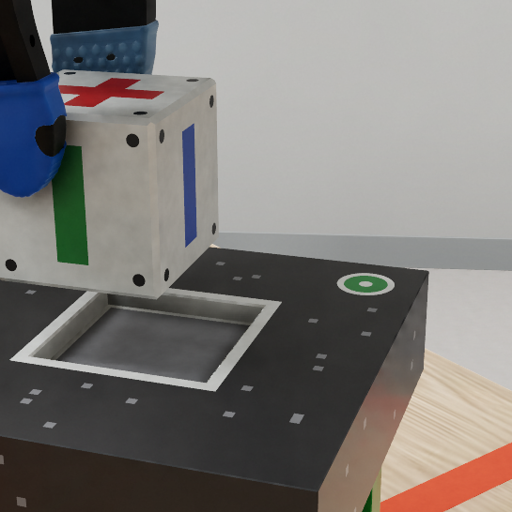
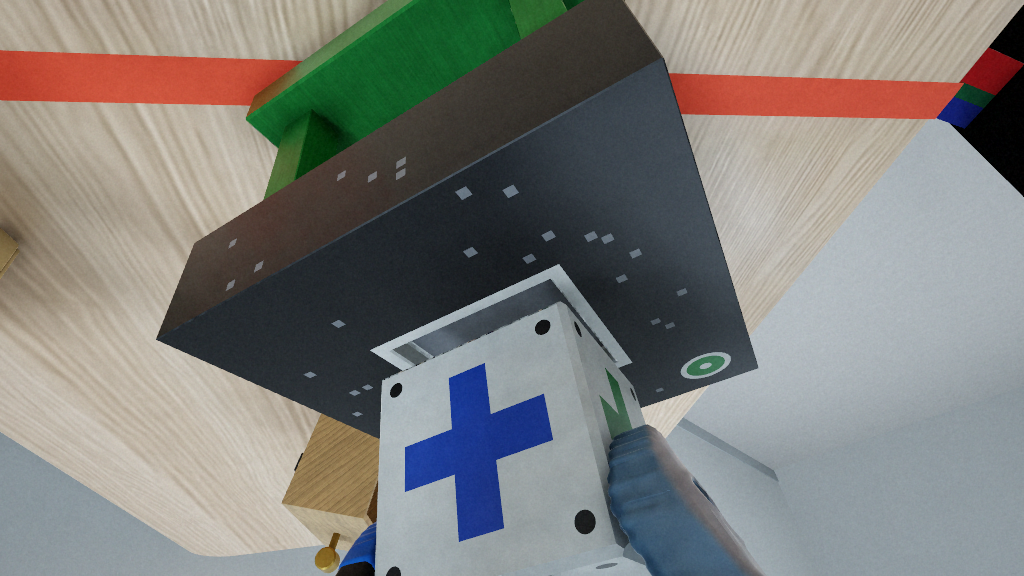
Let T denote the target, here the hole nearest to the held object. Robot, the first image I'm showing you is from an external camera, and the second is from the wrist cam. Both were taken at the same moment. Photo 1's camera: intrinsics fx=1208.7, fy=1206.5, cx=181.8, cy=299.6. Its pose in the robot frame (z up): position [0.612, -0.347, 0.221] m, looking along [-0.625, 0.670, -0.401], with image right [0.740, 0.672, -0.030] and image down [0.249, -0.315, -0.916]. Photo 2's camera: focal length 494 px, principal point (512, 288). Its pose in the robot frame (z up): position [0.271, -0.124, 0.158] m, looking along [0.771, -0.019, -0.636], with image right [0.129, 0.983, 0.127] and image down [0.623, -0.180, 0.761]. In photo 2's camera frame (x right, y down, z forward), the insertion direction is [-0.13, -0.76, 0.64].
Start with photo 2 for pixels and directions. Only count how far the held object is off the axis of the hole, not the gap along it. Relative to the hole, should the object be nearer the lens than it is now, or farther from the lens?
Farther
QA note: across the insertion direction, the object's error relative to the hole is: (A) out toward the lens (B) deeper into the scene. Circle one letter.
A
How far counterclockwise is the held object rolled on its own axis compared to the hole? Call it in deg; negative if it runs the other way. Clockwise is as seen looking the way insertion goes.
0
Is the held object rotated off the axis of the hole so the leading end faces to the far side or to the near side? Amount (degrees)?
0°
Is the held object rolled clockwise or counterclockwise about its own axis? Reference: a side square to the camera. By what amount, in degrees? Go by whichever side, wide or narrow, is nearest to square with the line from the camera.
Counterclockwise, 24°
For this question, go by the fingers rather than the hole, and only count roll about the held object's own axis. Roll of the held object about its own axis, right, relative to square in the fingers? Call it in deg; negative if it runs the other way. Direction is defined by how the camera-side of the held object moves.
1
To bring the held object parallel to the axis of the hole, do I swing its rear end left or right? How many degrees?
Left, 1°
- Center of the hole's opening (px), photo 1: (151, 329)
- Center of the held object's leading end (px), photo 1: (111, 260)
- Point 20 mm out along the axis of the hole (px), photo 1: (148, 263)
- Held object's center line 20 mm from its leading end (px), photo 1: (108, 192)
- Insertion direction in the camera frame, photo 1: [0.03, 0.92, 0.40]
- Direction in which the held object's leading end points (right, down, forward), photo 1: [0.03, 0.92, 0.39]
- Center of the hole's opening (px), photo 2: (511, 356)
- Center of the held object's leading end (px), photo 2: (515, 380)
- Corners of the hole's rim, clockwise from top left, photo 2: (391, 351), (551, 279), (616, 361), (483, 411)
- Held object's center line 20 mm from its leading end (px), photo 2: (528, 457)
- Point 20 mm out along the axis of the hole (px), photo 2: (521, 418)
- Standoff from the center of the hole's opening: 16.7 mm
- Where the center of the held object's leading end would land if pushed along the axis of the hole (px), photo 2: (507, 327)
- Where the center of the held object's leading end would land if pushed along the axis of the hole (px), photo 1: (114, 314)
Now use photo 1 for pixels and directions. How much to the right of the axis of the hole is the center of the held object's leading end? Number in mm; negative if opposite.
-10.2
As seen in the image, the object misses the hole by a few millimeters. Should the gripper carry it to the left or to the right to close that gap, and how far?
To the right, 10.2 mm
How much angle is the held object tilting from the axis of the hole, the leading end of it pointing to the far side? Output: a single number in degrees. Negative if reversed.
-1
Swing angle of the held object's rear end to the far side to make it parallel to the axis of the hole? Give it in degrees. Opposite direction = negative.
-1
